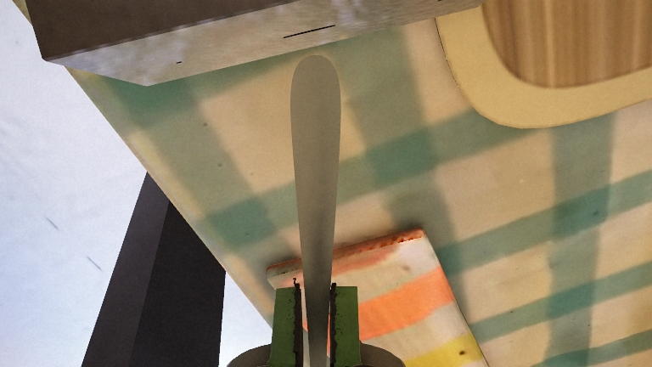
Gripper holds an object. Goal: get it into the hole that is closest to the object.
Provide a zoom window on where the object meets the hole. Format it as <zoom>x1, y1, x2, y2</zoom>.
<zoom>190, 0, 500, 310</zoom>
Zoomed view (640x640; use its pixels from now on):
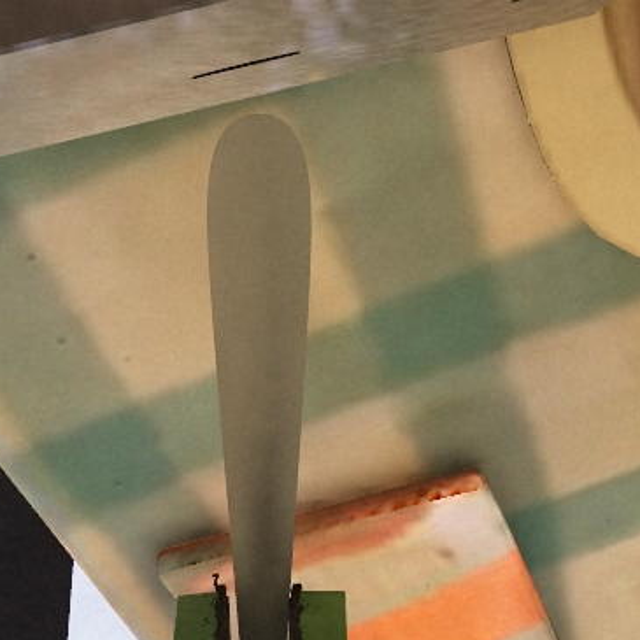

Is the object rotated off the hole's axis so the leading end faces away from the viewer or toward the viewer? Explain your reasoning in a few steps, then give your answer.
If it were straight, the object would be seen about 81° from end-on
It's seen about 87° from end-on
Its rear end leans 87 - 81 = 6° away from the viewer, so its leading end points toward the viewer
So: toward

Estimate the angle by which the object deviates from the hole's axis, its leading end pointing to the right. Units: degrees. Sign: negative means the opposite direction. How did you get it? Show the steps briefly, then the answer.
Leading end at (258, 113)
50 mm back along its center line: (261, 446)
If it were straight, that would be at (334, 445)
The difference has a component of 72.2 px to the left
At about 6.53 px/mm, that's 72.2 / 6.53 = 11.1 mm
Its rear end leans asin(11.1 / 50) = 13° that way, so its leading end points to the right
So: +13

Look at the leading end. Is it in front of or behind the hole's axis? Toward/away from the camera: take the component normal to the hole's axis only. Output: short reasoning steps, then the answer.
Leading end at (258, 113), hole at (245, 64)
Gap along the axis ≈ 7.7 mm
Pushed straight in, it lands at (245, 60)
Its miss has a component of 3.8 px toward the viewer
Scale that way ≈ 1.46 px/mm
Offset = 3.8 / 1.46 = 2.6 mm
So: in front

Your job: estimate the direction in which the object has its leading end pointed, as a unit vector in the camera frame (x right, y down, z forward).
[-0.01, -0.98, -0.21]

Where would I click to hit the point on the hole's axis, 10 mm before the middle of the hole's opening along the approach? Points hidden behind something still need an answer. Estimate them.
(261, 132)
